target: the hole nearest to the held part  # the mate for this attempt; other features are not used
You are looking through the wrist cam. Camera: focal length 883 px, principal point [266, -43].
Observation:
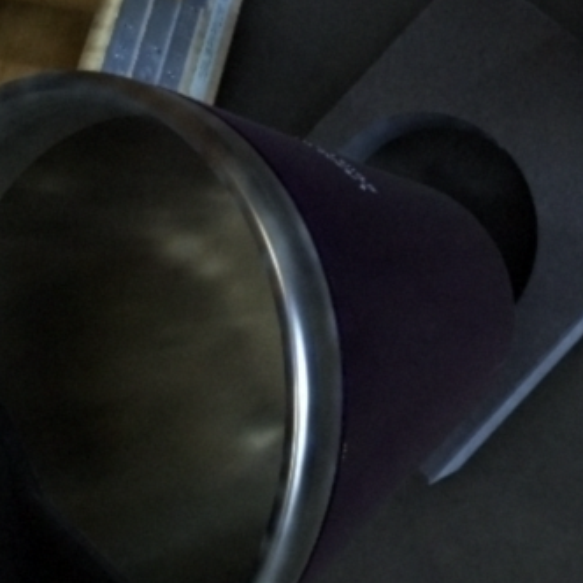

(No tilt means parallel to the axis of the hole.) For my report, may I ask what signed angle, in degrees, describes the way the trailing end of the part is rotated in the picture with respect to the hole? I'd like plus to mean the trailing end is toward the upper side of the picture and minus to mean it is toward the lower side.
-6.3°
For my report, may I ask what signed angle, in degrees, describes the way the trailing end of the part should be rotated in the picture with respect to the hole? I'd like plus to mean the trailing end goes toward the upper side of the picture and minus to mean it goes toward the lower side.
+6.3°
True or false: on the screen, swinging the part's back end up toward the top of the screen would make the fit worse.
False
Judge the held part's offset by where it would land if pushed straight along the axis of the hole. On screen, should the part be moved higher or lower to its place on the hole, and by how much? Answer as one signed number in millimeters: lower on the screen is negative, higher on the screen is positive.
+23 mm
